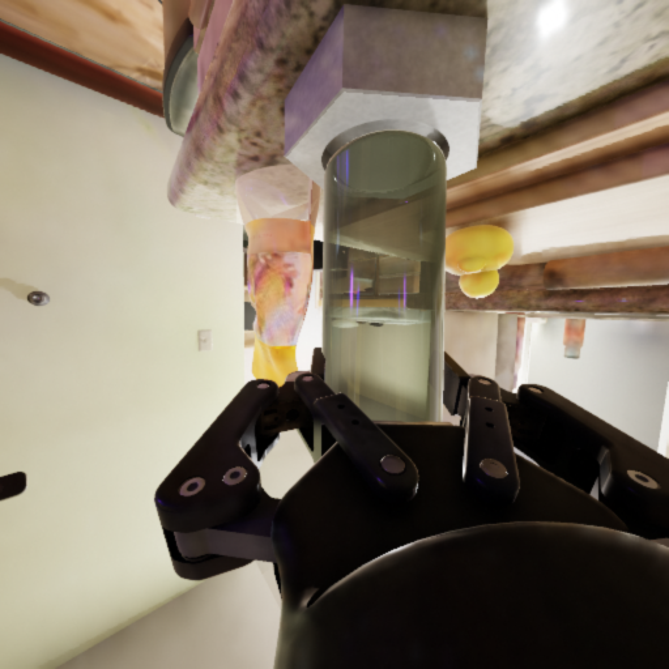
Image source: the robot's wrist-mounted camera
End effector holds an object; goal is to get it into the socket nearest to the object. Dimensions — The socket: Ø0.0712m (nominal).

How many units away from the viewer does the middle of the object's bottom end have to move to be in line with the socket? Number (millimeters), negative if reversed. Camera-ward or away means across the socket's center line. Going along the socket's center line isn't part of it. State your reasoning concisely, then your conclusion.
Leading end at (382, 167), socket at (382, 162)
Gap along the axis ≈ 2.7 mm
Pushed straight in, it lands at (383, 163)
Its miss has a component of 0.0 px away from the viewer
Scale that way ≈ 0.94 px/mm
Offset = 0.0 / 0.94 = 0.0 mm
Answer: 0.0
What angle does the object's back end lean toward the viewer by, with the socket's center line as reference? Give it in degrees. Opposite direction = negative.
+5
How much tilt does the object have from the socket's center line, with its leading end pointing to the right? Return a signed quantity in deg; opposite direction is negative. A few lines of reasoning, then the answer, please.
Leading end at (382, 167)
50 mm back along its center line: (381, 254)
If it were straight, that would be at (379, 255)
The difference has a component of 2.0 px to the right
At about 1.71 px/mm, that's 2.0 / 1.71 = 1.2 mm
Its back end leans asin(1.2 / 50) = 1° that way, so its leading end points to the left
Answer: -1
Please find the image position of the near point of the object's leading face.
(384, 127)
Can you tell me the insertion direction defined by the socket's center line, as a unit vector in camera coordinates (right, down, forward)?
[0.02, -0.99, -0.10]
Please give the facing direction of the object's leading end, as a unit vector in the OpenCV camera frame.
[0.01, -1.00, -0.01]
